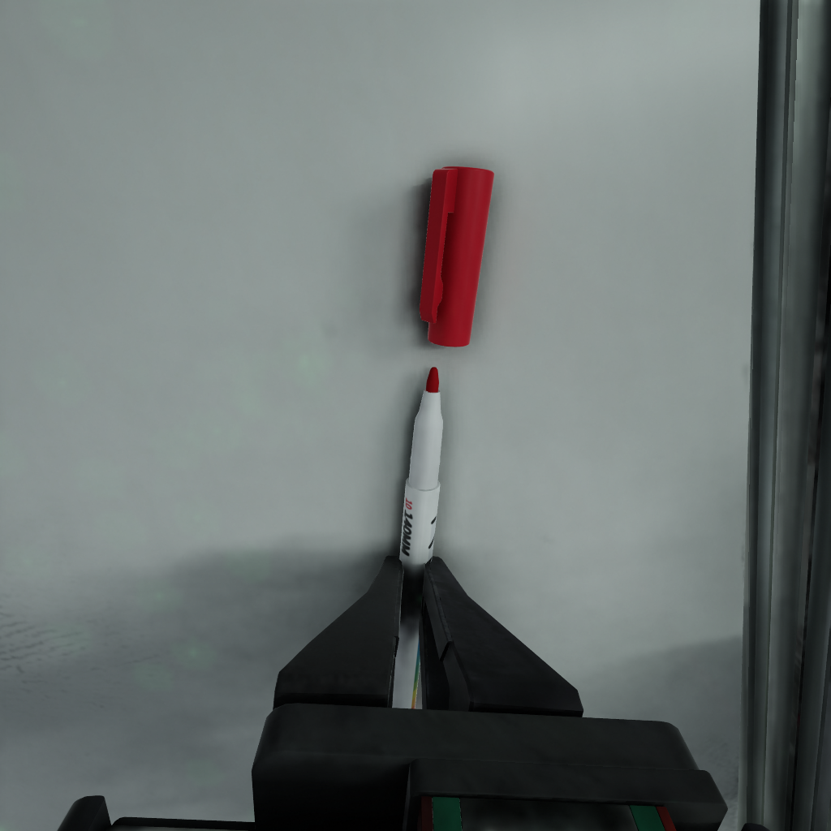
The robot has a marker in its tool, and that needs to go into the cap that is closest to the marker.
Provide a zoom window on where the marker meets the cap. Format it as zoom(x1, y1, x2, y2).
zoom(340, 310, 500, 470)
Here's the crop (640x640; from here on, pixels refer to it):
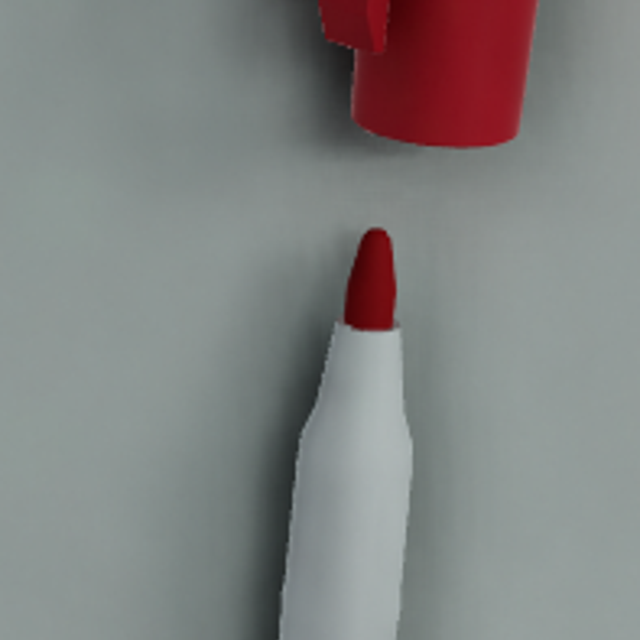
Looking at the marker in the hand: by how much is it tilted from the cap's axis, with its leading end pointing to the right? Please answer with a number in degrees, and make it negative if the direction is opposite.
0
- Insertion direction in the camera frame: [0.08, -0.92, -0.39]
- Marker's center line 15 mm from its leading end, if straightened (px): (356, 434)
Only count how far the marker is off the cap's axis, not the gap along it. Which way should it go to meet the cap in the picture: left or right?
Right
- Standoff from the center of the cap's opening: 8 mm
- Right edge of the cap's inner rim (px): (507, 133)
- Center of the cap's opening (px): (434, 126)
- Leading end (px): (377, 228)
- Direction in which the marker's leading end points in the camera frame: [0.08, -0.93, -0.37]
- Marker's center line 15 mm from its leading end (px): (357, 436)
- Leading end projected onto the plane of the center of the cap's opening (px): (388, 116)
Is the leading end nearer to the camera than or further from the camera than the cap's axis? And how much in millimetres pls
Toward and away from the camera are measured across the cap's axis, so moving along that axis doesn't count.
Further, 1 mm
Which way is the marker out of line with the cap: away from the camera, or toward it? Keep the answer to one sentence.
It is out of line away from the camera.
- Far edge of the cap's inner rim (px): (435, 109)
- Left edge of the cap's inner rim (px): (361, 119)
